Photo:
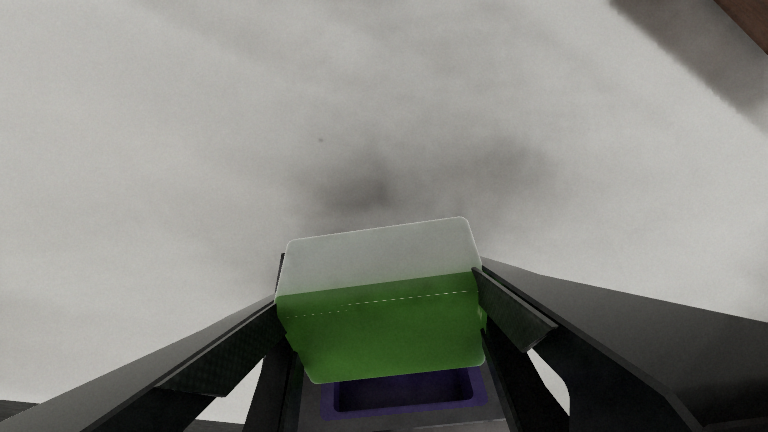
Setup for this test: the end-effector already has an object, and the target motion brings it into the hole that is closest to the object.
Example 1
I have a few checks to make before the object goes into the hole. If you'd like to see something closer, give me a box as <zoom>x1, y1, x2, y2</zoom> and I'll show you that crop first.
<zoom>280, 172, 540, 432</zoom>
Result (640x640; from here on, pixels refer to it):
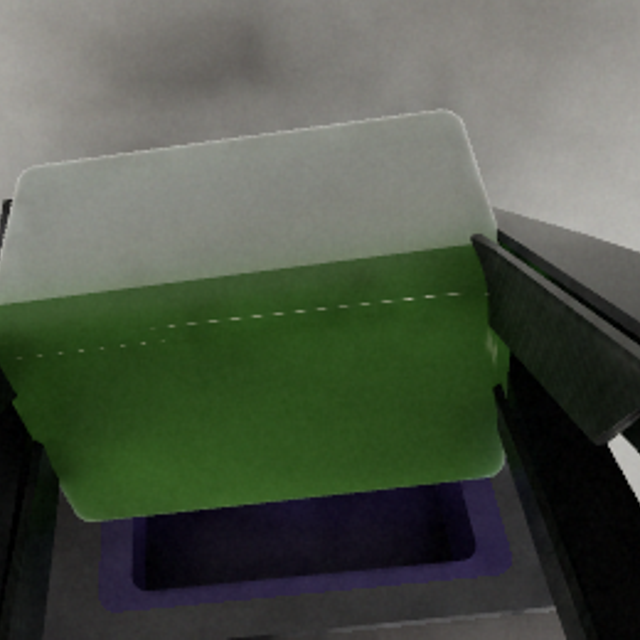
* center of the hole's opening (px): x=296, y=487
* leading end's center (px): x=282, y=409
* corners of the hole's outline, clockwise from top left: x=134, y=425, x=438, y=398, x=480, y=559, x=131, y=592
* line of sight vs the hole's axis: 26°
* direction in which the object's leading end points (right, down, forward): [0.15, 0.76, 0.64]
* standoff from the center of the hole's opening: 36.9 mm
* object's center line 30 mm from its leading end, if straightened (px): x=279, y=261
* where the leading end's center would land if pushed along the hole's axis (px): x=284, y=535
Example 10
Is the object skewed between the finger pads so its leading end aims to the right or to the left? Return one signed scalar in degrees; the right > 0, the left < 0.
-1
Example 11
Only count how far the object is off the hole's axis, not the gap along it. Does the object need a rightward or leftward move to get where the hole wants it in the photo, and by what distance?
Rightward, 2.0 mm
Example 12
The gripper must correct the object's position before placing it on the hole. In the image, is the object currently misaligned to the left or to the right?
To the left
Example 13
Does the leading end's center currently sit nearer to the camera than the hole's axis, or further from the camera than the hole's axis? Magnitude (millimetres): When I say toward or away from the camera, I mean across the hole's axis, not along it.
nearer, 7.7 mm
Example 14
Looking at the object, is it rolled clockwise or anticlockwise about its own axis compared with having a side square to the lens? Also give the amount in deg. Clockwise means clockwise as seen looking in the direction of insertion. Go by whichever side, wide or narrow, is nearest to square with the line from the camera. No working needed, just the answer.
clockwise, 8°
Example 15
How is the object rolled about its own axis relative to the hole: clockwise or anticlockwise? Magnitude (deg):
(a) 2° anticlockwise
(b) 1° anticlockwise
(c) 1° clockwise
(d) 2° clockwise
d
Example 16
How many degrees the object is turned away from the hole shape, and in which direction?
2° clockwise
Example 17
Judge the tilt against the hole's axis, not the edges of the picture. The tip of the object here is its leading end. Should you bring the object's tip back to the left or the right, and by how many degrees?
The left, 7°
